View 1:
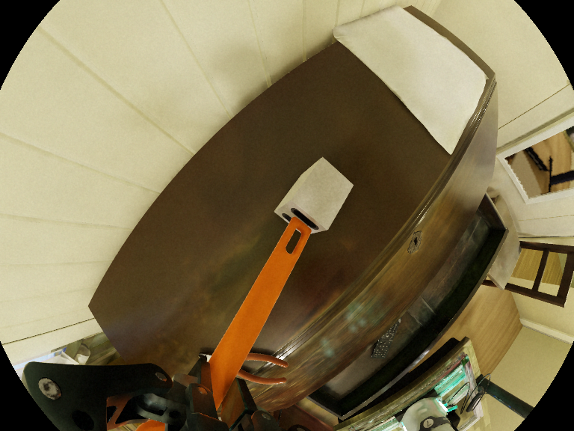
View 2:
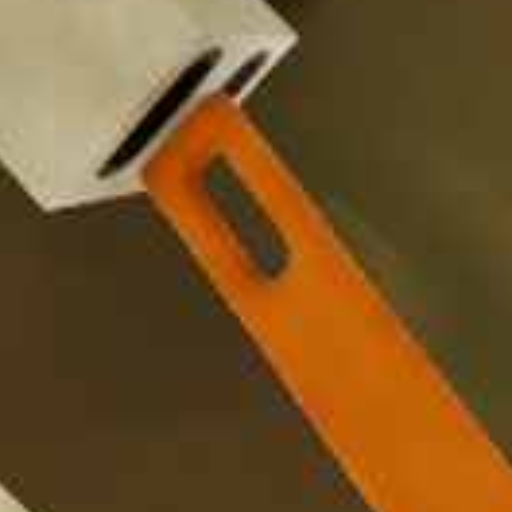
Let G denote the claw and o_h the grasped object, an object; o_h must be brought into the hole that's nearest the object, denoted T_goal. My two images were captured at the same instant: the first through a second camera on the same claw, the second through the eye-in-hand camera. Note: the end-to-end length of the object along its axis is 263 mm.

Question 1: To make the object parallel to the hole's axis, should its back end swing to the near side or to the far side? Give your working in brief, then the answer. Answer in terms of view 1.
If it were straight, the object would be seen about 69° from end-on
It's seen about 51° from end-on
Its back end leans 69 - 51 = 18° to the near side, so its leading end points to the far side
Answer: far side

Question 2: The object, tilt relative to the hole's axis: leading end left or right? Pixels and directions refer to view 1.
left
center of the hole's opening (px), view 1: (304, 219)
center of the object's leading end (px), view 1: (302, 223)
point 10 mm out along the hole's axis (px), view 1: (298, 228)
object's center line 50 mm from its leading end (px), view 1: (278, 270)
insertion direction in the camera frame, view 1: [0.54, -0.77, 0.34]
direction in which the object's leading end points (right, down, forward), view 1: [0.40, -0.67, 0.63]
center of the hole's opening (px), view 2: (159, 114)
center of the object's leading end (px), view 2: (177, 131)
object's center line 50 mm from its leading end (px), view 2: (343, 357)
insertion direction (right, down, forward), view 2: [-0.66, -0.73, 0.18]
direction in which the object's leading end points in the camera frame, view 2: [-0.48, -0.74, 0.47]
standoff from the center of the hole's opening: 4.3 mm
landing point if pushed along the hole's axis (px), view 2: (161, 113)
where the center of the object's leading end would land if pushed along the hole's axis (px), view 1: (305, 219)
